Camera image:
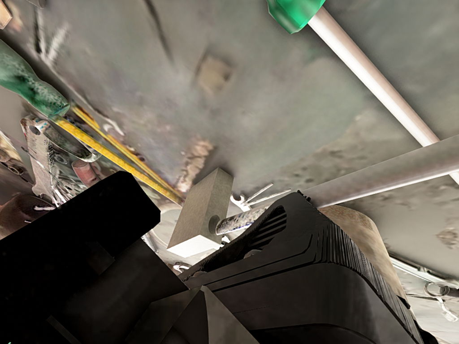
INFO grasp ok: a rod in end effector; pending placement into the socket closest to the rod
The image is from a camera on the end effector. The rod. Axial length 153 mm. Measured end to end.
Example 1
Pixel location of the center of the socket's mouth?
x=214, y=224
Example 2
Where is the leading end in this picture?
x=218, y=227
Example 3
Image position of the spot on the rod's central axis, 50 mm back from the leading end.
x=260, y=214
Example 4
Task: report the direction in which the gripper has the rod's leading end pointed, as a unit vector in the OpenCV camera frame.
[-0.58, 0.38, 0.72]
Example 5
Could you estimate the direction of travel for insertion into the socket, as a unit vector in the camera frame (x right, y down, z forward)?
[-0.63, 0.45, 0.63]
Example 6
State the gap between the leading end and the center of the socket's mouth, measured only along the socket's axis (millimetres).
1.4 mm
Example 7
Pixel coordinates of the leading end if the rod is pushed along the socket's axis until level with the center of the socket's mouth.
x=218, y=228
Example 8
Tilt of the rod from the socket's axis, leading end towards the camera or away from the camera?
Away
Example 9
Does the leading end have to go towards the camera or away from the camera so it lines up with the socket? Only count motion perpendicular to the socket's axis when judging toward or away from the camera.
Towards
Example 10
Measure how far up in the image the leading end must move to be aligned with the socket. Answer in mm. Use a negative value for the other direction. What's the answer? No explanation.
4.0
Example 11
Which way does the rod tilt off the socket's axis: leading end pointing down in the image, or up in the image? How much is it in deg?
Up, 3°
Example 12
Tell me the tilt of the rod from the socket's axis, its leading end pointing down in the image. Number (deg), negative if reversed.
-3
